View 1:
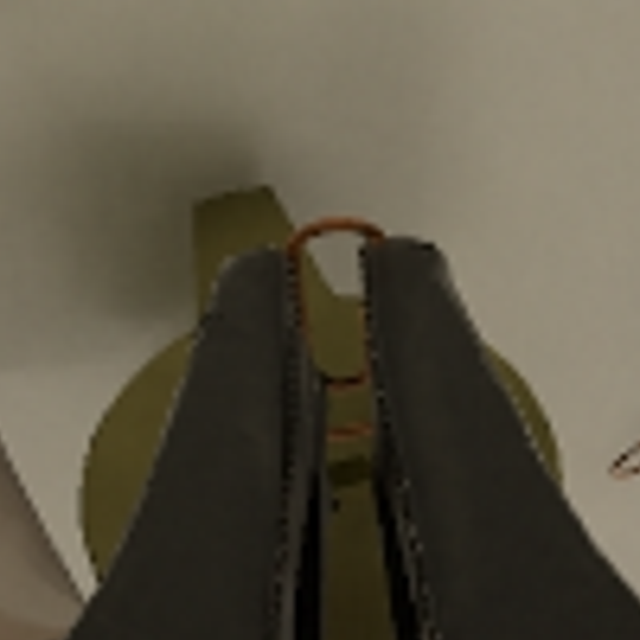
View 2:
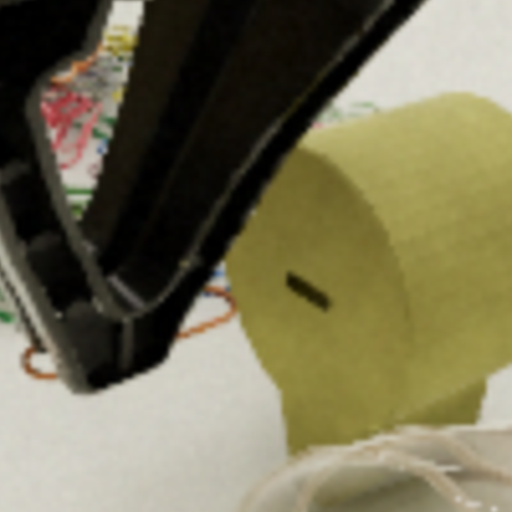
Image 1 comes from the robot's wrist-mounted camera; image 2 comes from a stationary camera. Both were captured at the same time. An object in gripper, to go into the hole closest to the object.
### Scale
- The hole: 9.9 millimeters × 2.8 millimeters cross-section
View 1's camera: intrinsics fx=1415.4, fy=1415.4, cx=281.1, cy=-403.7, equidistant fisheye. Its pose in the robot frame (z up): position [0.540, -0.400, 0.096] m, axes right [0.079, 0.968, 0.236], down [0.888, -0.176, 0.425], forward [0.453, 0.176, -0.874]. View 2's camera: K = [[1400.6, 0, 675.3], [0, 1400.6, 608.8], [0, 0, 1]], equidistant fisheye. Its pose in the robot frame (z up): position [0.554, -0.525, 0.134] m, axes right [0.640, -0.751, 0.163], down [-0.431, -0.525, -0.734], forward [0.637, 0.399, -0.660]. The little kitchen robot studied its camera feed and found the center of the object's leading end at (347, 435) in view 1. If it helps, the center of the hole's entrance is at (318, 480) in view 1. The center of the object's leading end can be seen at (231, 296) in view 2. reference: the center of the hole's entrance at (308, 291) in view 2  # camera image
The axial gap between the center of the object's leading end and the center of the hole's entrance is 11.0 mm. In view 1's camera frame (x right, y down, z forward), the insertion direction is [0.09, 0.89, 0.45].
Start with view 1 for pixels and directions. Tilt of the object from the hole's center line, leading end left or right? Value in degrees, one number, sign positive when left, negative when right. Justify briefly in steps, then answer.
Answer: Leading end at (347, 435)
30 mm back along its center line: (326, 232)
If it were straight, that would be at (322, 223)
The difference has a component of 3.2 px right
At about 15.2 px/mm, that's 3.2 / 15.2 = 0.2 mm
Its back end leans asin(0.2 / 30) = 0° that way
=> 0

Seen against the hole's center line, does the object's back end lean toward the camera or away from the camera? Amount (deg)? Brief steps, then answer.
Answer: If it were straight, the object would be seen about 29° from end-on
It's seen about 27° from end-on
Its back end leans 29 - 27 = 2° toward the camera, so its leading end points away from the camera
=> toward, 2°

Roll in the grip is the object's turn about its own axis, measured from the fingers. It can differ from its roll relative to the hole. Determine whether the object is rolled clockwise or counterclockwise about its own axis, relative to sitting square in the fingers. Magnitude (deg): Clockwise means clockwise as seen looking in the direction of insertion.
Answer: counterclockwise, 1°

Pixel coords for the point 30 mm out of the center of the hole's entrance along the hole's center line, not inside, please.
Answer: (289, 299)

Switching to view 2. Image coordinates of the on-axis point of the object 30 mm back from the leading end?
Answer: (36, 369)

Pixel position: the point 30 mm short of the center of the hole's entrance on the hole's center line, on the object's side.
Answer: (123, 367)

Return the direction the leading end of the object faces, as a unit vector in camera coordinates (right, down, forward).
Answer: [0.63, -0.41, 0.66]

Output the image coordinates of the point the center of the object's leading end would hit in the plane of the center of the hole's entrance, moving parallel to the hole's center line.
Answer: (296, 271)

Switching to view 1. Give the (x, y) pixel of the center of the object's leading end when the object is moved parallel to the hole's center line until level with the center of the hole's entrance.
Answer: (353, 492)
